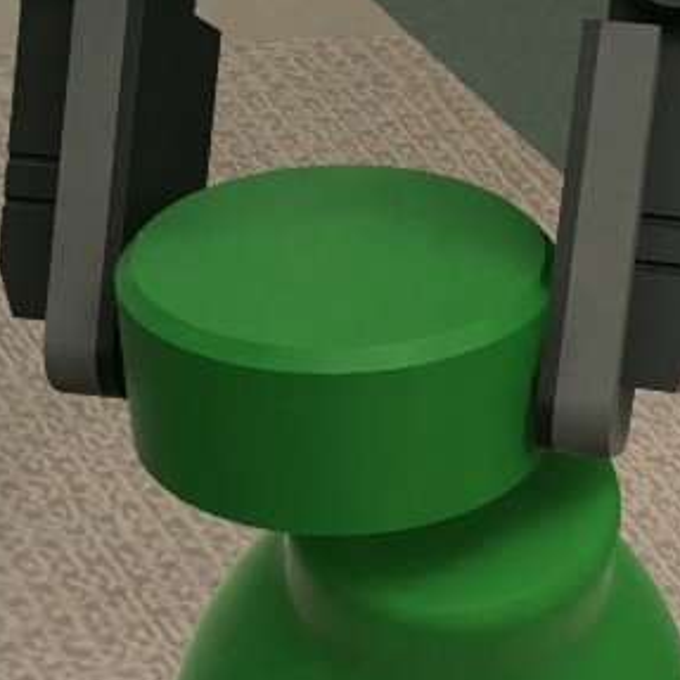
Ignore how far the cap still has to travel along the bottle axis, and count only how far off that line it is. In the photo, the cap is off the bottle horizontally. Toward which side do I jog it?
The right side
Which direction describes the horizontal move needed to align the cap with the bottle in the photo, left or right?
Right
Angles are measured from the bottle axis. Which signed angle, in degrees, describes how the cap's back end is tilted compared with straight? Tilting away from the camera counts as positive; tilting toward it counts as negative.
+17.9°
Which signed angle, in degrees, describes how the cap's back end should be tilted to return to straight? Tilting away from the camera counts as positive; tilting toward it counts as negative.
-17.9°
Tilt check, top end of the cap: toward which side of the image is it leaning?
Left
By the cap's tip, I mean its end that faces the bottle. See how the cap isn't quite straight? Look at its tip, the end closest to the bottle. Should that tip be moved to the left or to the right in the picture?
Left
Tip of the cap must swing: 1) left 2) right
1
